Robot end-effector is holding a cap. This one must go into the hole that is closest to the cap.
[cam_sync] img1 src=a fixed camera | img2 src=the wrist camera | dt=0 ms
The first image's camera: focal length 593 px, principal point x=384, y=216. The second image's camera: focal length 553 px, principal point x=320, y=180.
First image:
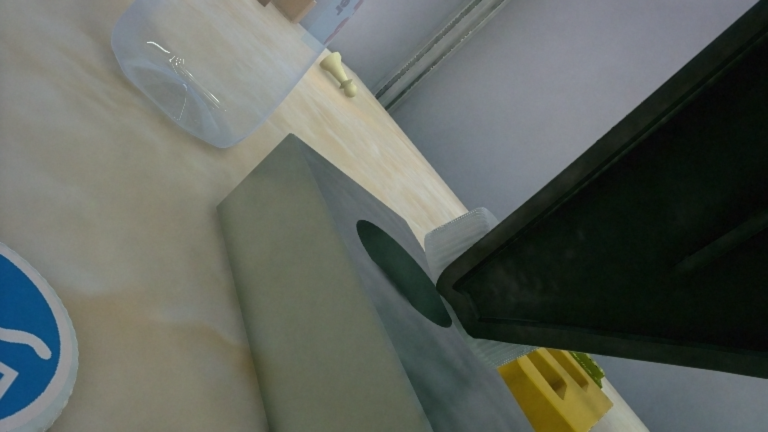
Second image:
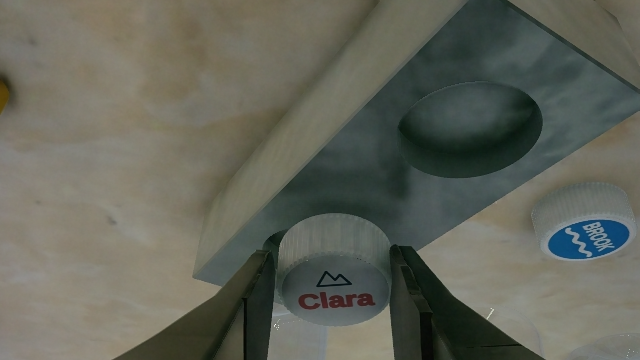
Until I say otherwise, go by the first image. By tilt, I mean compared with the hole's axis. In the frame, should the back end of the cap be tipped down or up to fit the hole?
up

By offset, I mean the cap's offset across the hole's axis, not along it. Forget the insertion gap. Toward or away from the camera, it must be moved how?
Away from the camera

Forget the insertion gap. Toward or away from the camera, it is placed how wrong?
Too much toward the camera

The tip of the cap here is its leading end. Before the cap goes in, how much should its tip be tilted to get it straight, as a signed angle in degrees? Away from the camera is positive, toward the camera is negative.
-3°
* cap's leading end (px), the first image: x=462, y=298
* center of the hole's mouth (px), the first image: x=405, y=271
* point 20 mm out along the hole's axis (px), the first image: x=472, y=212
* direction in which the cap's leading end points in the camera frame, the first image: [-0.84, 0.46, 0.28]
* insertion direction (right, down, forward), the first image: [-0.72, 0.66, 0.21]
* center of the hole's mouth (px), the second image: x=314, y=254
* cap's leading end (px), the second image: x=335, y=255
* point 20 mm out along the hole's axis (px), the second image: x=310, y=317
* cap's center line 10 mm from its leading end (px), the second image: x=335, y=283
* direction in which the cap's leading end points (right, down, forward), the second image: [0.02, -0.62, 0.78]
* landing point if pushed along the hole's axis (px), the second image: x=335, y=231
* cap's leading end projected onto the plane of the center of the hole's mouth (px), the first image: x=435, y=321

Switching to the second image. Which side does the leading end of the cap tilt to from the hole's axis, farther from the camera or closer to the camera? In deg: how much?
farther, 14°

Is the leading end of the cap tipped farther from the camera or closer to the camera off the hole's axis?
farther
